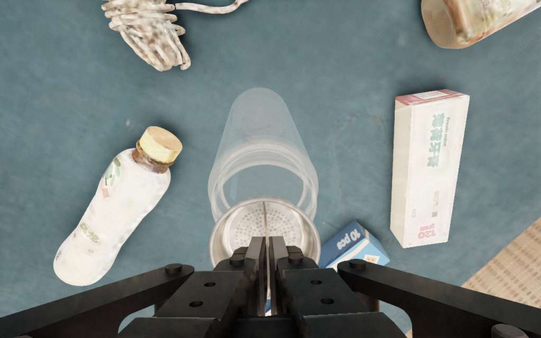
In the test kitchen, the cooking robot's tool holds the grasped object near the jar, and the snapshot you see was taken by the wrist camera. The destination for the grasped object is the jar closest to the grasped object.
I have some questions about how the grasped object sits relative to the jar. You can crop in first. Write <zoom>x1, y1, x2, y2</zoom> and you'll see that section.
<zoom>180, 110, 360, 290</zoom>
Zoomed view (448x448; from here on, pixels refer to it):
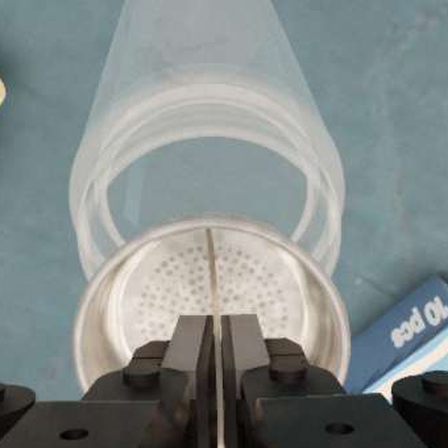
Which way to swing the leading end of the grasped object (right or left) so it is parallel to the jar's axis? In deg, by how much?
left, 2°
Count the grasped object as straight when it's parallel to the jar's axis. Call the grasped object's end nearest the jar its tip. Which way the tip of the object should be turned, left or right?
It should be turned to the left.
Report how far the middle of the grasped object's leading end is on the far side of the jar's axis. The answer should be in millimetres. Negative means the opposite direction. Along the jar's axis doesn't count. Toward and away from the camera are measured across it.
+6.4
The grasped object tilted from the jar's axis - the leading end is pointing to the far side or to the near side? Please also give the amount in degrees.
far side, 13°
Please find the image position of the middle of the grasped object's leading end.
(212,314)
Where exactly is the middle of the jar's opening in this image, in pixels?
(210,247)
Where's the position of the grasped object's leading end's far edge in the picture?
(216,408)
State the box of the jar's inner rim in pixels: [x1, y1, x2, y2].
[89, 138, 330, 341]
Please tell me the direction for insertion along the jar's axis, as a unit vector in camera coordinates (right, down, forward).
[-0.05, -0.43, 0.90]
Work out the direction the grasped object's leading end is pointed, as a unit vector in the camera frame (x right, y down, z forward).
[0.00, -0.22, 0.98]
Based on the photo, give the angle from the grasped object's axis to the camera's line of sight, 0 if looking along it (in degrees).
26°
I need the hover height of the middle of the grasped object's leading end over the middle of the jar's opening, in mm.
15.3 mm
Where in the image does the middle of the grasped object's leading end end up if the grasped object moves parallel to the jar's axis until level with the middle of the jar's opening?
(210,271)
